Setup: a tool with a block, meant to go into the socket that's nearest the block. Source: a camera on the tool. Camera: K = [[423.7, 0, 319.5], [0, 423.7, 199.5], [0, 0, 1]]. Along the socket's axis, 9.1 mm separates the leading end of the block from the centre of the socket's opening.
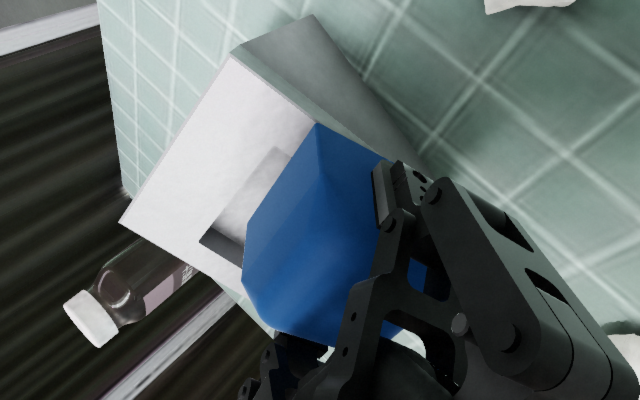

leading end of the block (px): (338, 204)
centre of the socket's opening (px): (289, 234)
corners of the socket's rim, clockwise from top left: (273, 144), (385, 225), (303, 306), (197, 242)
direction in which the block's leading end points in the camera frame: [-0.06, -0.63, 0.78]
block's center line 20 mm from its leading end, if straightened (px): (338, 227)
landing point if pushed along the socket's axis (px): (338, 195)
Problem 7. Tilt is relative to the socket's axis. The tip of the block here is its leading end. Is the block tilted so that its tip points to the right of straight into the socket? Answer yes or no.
no
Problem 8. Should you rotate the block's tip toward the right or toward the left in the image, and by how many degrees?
Toward the right, 6°
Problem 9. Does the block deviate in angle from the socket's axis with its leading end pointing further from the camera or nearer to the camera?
nearer
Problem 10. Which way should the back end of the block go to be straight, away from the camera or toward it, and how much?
Toward the camera, 10 degrees.
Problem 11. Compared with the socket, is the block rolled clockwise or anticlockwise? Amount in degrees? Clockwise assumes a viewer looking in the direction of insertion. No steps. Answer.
6° anticlockwise
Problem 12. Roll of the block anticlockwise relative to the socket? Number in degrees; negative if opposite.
6
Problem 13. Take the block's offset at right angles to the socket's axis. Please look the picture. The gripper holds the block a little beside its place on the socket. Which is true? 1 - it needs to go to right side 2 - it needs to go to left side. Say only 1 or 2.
2
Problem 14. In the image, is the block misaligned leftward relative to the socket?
No
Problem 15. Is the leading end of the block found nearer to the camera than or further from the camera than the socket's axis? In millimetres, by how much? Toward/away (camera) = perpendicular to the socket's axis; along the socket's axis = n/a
24.0 mm nearer
